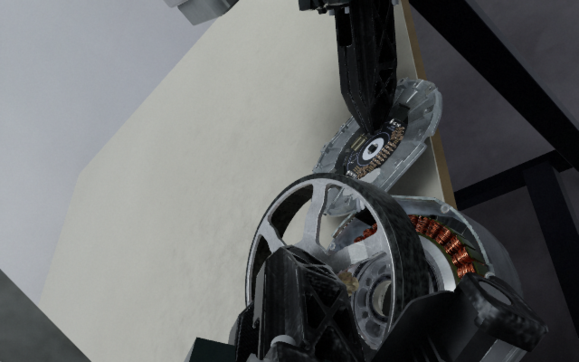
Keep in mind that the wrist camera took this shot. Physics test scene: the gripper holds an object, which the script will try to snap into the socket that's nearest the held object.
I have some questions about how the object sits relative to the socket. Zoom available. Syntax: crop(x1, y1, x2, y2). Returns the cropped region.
crop(300, 250, 410, 360)
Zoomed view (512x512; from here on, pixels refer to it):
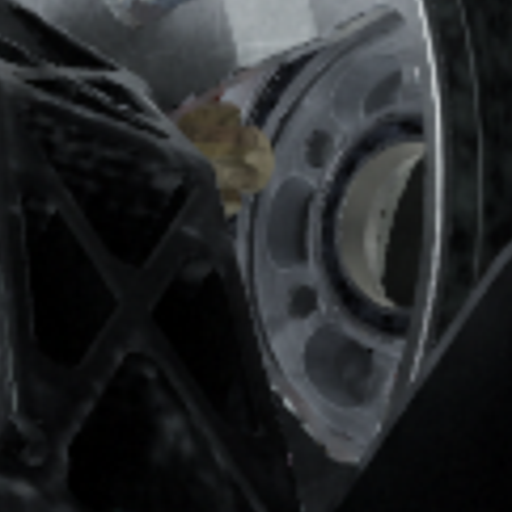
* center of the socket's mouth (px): (404, 224)
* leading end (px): (248, 159)
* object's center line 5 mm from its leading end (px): (210, 157)
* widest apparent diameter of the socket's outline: 166 px
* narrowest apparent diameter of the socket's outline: 132 px
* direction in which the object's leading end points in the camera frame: [0.76, 0.18, 0.63]
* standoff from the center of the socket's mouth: 15.6 mm
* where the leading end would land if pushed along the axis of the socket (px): (358, 196)
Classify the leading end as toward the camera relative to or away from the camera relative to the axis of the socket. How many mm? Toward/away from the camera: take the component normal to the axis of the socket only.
away, 6.0 mm
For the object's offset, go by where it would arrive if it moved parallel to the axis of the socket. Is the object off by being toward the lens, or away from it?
Away from the lens, 6.0 mm.
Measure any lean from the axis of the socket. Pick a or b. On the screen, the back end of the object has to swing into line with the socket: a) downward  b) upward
b
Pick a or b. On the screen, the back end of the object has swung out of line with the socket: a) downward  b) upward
a
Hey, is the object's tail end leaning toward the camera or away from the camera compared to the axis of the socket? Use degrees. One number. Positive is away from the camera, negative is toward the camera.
-3
